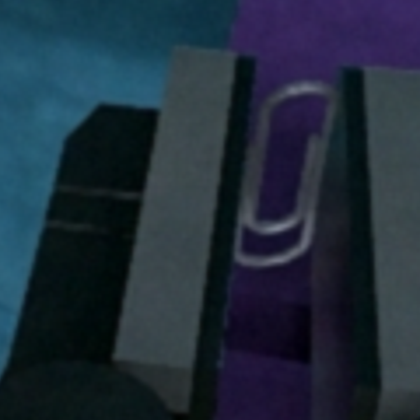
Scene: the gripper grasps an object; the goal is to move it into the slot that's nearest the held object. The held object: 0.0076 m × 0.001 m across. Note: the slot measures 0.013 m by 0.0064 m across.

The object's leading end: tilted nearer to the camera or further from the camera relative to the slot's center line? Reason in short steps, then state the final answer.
Leading end at (267, 263)
20 mm back along its center line: (287, 146)
If it were straight, that would be at (286, 112)
The difference has a component of 30.8 px nearer to the camera
At about 8.81 px/mm, that's 30.8 / 8.81 = 3.5 mm
Its back end leans asin(3.5 / 20) = 10° that way, so its leading end points further from the camera
Answer: Further

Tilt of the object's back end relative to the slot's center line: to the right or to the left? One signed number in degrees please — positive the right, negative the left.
1

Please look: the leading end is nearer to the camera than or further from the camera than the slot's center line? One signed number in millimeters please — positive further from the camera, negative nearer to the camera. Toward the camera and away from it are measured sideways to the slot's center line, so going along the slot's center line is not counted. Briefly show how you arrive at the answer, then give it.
Leading end at (267, 263), slot at (285, 329)
Gap along the axis ≈ 0.9 mm
Pushed straight in, it lands at (266, 269)
Its miss has a component of 57.6 px further from the camera
Scale that way ≈ 8.75 px/mm
Offset = 57.6 / 8.75 = 6.6 mm
Answer: 6.6

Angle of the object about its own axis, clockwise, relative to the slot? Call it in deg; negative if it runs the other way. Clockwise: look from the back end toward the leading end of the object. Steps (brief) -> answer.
Across its leading end, its midline runs from (234, 267) to (299, 259)
Matched to the slot, that would run from (234, 257) to (299, 269)
So it's rolled about 20° anticlockwise
Answer: -20

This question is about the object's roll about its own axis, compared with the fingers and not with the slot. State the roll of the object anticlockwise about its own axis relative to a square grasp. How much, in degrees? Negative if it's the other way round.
15

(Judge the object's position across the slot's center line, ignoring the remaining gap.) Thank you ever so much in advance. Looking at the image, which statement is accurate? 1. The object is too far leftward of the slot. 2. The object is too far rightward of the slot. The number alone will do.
1

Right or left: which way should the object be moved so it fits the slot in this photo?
right
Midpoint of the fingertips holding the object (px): (283, 203)
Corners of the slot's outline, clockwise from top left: (219, 289), (361, 314), (353, 371), (207, 345)
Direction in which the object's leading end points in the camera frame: [-0.06, 0.54, 0.84]
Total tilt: 10°
